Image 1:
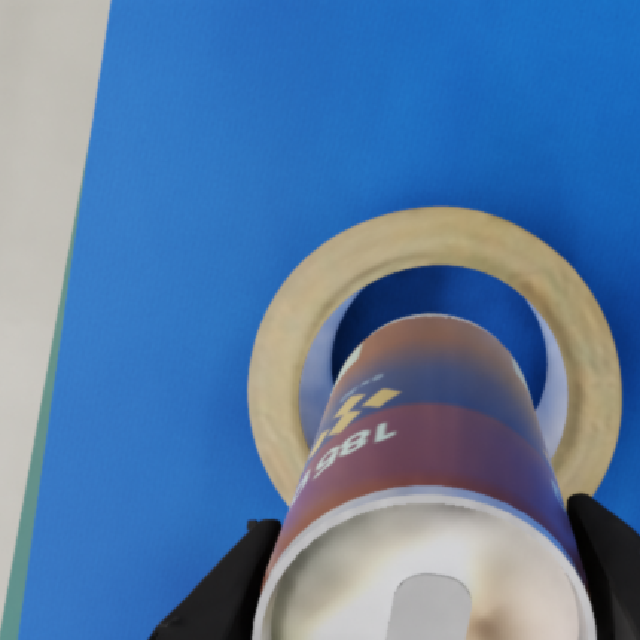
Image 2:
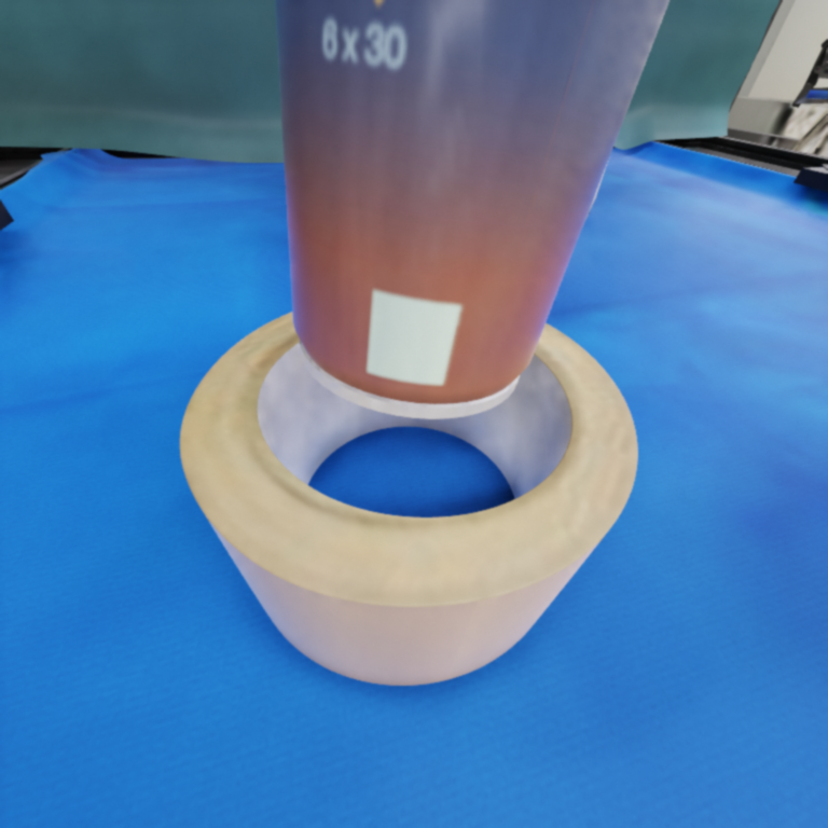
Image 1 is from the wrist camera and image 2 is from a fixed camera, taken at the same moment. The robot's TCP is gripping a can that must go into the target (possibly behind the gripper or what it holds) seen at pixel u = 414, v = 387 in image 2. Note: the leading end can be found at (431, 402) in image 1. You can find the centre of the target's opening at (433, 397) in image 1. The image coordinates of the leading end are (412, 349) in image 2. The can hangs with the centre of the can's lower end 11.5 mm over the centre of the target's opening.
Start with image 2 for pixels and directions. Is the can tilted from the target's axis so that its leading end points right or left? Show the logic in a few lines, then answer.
Leading end at (412, 349)
50 mm back along its center line: (458, 59)
If it were straight, that would be at (421, 53)
The difference has a component of 37.3 px right
At about 6.82 px/mm, that's 37.3 / 6.82 = 5.5 mm
Its back end leans asin(5.5 / 50) = 6° that way, so its leading end points left
Answer: Left
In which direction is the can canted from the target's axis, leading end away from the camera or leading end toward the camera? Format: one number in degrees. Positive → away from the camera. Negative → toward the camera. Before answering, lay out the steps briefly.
If it were straight, the can would be seen about 56° from end-on
It's seen about 61° from end-on
Its back end leans 61 - 56 = 5° away from the camera, so its leading end points toward the camera
Answer: -5
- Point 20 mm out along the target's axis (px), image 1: (430, 413)
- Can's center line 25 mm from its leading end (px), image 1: (430, 439)
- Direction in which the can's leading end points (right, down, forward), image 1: [-0.03, -0.26, 0.97]
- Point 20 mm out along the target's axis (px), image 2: (417, 316)
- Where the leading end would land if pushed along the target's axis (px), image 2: (410, 387)
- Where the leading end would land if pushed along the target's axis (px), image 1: (433, 393)
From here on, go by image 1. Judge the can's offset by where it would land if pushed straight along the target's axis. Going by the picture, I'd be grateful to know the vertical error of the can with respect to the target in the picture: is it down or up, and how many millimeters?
Up, 1.0 mm
